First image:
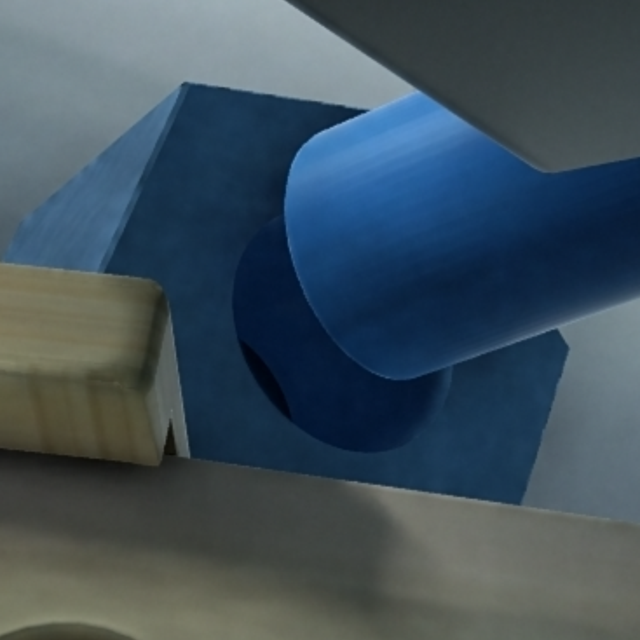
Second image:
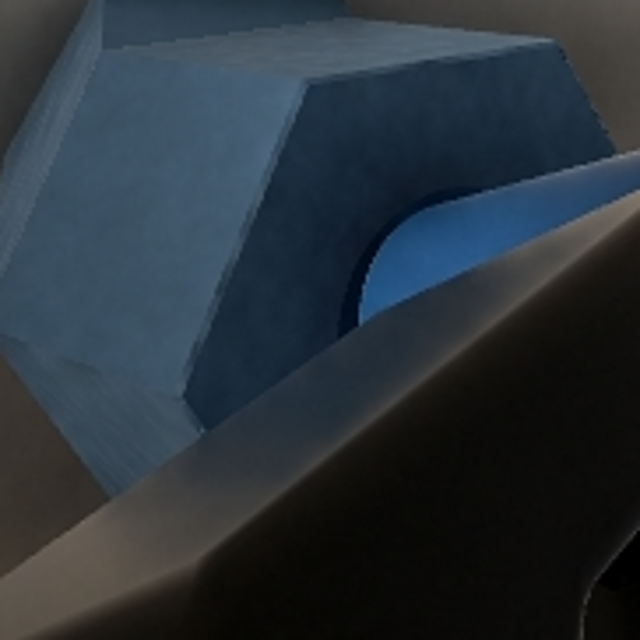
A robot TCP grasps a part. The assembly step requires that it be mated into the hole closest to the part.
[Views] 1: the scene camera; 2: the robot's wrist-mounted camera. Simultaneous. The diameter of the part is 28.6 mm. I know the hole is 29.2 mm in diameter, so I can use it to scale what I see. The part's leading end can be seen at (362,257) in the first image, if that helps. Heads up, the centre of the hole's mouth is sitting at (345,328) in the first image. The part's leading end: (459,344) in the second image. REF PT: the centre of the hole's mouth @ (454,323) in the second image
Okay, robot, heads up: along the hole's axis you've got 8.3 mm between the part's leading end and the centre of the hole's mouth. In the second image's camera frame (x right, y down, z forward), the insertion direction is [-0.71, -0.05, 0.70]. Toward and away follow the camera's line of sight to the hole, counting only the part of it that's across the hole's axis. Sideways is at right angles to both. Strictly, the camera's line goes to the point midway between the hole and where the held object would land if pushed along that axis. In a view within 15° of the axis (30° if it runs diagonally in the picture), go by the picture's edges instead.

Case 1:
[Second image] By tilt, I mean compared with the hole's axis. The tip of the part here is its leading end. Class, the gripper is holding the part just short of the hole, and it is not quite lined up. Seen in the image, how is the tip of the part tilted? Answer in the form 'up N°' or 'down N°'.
down 19°
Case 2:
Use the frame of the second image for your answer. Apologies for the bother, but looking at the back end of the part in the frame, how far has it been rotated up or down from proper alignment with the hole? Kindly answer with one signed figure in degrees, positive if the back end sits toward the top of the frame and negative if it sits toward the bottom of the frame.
+19°
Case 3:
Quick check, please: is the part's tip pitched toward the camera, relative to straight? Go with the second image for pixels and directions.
Yes
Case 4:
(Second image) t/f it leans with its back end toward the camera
false
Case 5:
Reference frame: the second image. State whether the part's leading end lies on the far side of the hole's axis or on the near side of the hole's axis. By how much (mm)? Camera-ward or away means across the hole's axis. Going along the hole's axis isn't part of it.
5 mm to the near side
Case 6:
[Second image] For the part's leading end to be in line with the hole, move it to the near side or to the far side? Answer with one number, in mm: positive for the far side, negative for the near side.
+5
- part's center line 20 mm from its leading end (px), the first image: (513,199)
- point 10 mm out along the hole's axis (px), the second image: (512,339)
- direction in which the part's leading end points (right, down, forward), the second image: [-0.78, 0.25, 0.57]
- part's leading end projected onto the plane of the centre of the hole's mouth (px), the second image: (411,331)
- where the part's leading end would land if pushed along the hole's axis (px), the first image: (321,284)
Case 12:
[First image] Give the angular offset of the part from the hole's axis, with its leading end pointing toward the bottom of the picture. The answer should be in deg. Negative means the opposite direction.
-10
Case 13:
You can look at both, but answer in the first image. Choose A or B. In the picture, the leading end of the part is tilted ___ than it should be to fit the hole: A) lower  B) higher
B
